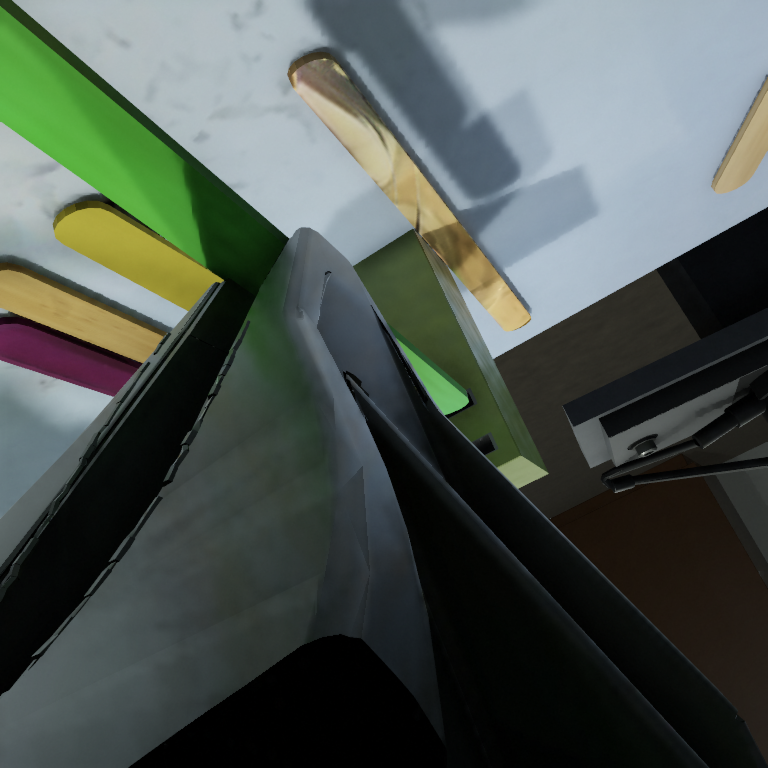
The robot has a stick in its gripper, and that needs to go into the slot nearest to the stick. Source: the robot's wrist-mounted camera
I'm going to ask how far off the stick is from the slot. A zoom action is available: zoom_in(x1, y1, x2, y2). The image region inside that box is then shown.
zoom_in(380, 330, 540, 490)
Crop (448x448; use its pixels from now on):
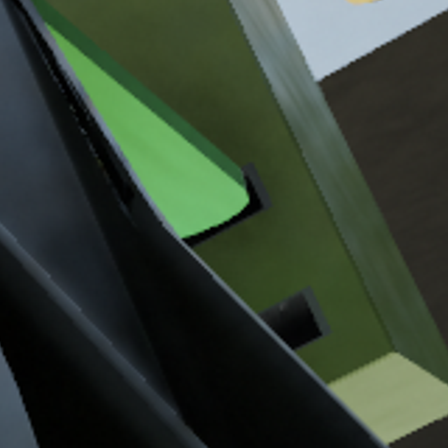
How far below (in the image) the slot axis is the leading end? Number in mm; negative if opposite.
0.9
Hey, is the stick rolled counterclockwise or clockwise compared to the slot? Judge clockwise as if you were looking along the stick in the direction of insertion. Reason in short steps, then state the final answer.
Across its leading end, its midline runs from (138, 241) to (246, 204)
Matched to the slot, that would run from (141, 250) to (243, 195)
So it's rolled about 10° clockwise
Final answer: clockwise
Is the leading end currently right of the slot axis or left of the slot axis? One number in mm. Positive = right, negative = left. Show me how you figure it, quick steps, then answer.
Leading end at (192, 223), slot at (177, 229)
Gap along the axis ≈ 4.5 mm
Pushed straight in, it lands at (212, 236)
Its miss has a component of 34.5 px right
Scale that way ≈ 12.24 px/mm
Offset = 34.5 / 12.24 = 2.8 mm
Final answer: 2.8
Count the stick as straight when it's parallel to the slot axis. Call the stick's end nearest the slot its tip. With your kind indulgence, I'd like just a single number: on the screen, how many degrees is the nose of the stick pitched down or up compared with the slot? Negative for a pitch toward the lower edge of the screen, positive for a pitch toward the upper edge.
-4°
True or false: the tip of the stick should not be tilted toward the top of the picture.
False
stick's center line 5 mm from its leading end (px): (166, 203)
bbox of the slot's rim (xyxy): [94, 167, 263, 290]
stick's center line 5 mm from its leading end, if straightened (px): (167, 207)
